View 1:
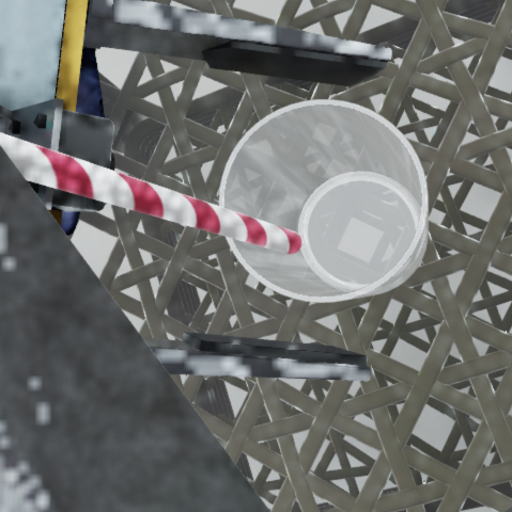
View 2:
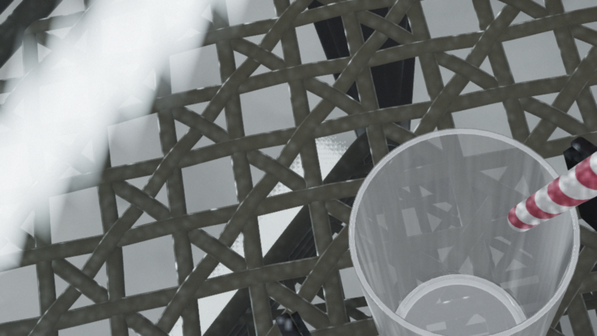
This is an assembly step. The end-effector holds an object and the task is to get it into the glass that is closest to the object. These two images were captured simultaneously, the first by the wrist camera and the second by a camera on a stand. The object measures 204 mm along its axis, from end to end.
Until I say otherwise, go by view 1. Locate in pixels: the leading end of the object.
(290, 242)
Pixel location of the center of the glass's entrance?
(318, 198)
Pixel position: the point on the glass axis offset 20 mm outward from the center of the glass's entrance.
(306, 189)
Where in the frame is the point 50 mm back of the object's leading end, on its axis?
(195, 213)
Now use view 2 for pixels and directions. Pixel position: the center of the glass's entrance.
(462, 230)
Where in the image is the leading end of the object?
(520, 218)
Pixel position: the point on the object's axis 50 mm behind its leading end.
(565, 192)
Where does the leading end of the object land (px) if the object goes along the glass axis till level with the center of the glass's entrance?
(520, 222)
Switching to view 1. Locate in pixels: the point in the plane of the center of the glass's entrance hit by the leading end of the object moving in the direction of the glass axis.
(292, 243)
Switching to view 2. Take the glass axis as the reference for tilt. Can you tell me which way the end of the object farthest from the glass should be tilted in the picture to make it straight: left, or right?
Left
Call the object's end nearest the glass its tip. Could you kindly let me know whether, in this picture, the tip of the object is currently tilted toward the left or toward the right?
The tip is tilted toward the left.
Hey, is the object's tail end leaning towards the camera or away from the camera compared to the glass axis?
Towards
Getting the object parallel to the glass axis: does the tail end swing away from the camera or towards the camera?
Away
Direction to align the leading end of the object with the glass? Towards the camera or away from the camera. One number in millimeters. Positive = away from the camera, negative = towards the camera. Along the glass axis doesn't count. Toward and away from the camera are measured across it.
-3.6
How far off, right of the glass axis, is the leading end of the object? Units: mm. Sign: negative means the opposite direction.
14.0
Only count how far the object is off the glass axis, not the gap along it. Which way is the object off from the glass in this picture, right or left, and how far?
Right, 14.0 mm
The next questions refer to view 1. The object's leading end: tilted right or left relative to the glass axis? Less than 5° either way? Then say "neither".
Right
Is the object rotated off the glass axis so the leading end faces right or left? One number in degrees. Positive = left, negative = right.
-15
